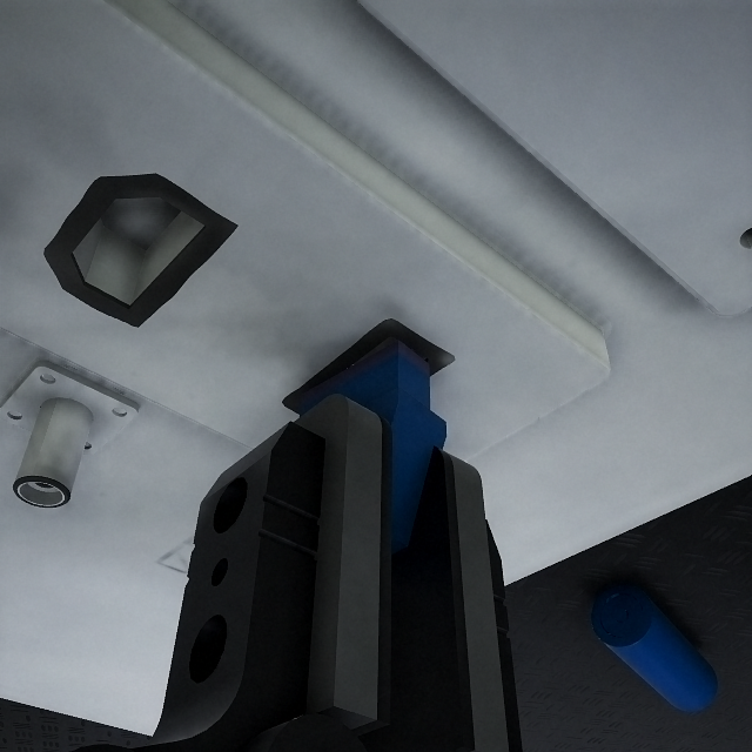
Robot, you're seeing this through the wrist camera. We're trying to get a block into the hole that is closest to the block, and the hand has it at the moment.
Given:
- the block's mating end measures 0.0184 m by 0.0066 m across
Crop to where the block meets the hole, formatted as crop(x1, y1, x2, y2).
crop(290, 270, 490, 470)
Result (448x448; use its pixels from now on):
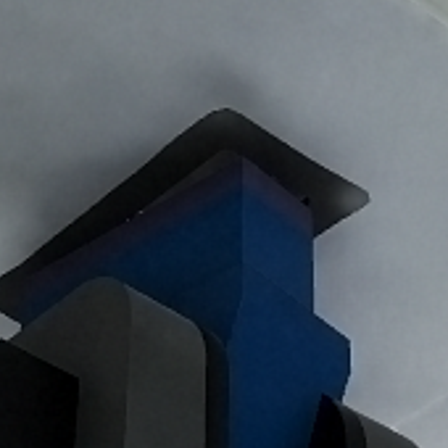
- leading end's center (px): (165, 245)
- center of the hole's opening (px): (165, 250)
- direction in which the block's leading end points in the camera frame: [0.03, -0.77, 0.64]
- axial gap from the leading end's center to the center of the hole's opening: 1.2 mm
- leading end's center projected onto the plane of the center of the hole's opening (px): (165, 230)
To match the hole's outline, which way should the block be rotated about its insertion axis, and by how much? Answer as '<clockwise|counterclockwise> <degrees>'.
counterclockwise 6.8
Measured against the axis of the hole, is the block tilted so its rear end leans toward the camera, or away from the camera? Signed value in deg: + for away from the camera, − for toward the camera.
1.2
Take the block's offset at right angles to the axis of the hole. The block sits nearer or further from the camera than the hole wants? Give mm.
Nearer, 1.9 mm.
